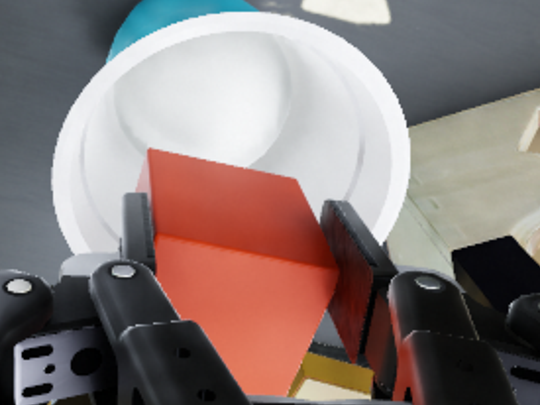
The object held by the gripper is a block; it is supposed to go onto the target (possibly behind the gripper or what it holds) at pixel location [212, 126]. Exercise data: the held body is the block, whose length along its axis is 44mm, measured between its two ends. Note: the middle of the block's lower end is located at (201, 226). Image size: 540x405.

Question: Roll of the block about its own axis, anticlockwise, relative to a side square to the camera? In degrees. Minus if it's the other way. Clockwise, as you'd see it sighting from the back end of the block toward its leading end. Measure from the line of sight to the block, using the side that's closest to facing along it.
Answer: -26

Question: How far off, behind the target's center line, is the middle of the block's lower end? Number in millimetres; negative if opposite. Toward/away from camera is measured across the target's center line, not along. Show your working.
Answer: Leading end at (201, 226), target at (212, 126)
Gap along the axis ≈ 41.3 mm
Pushed straight on, it lands at (186, 161)
Its miss has a component of 27.7 px away from the viewer
Scale that way ≈ 2.6 px/mm
Offset = 27.7 / 2.6 = 10.7 mm
So: 10.7

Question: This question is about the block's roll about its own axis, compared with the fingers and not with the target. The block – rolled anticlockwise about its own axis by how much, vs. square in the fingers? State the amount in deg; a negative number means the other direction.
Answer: -11

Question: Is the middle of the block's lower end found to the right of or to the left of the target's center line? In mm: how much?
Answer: 11.5 mm left

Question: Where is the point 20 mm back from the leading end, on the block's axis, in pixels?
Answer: (209, 267)

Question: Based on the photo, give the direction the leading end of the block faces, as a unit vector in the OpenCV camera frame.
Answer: [0.02, -0.43, 0.90]

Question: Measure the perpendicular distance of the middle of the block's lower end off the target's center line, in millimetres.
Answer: 15.7
